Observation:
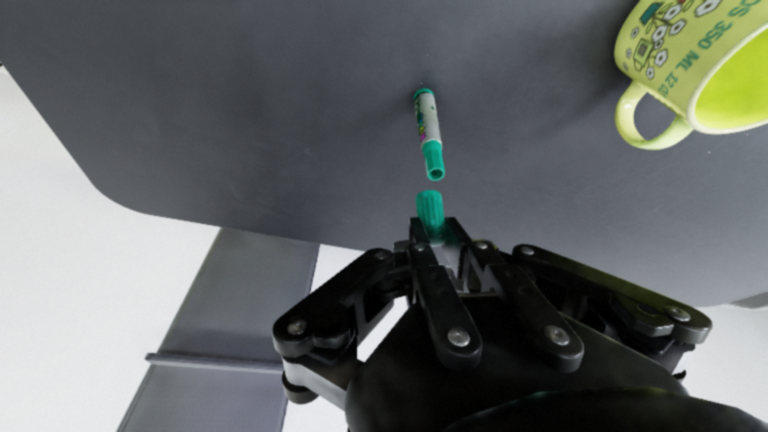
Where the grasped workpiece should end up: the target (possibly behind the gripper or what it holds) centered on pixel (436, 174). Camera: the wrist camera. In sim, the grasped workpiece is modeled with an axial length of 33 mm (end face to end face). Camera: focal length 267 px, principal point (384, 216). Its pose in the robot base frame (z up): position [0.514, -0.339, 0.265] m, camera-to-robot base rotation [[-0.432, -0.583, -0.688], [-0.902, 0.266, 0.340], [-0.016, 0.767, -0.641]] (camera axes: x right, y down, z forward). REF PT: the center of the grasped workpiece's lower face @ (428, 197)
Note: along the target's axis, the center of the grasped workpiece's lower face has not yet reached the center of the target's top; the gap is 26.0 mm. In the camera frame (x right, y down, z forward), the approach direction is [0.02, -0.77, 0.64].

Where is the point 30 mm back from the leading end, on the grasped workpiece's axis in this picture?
(433, 238)

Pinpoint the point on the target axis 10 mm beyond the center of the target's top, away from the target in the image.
(437, 183)

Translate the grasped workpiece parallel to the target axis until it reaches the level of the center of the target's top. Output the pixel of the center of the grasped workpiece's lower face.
(424, 171)

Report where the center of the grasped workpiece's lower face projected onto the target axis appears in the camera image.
(440, 200)

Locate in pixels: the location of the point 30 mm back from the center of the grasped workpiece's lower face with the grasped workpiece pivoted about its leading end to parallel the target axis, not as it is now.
(432, 234)

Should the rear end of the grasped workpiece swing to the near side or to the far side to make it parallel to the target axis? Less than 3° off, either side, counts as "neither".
Near side

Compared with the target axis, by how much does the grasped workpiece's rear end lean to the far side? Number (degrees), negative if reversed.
8.7

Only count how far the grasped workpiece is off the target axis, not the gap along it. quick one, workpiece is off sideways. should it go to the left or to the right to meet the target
to the right

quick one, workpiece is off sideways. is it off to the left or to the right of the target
to the left

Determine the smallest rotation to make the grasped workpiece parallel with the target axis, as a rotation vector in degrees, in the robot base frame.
[2, 9, 0]

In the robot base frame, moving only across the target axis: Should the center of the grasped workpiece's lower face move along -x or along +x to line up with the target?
-x

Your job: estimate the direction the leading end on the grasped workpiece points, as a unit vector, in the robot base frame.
[0.15, -0.03, -0.99]

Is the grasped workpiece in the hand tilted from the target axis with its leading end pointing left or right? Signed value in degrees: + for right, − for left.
0.0

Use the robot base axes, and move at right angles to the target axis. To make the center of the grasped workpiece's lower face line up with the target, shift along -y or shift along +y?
-y

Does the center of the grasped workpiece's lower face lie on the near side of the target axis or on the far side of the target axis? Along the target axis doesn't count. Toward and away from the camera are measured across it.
Near side

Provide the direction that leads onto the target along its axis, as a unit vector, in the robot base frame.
[0.00, 0.00, -1.00]
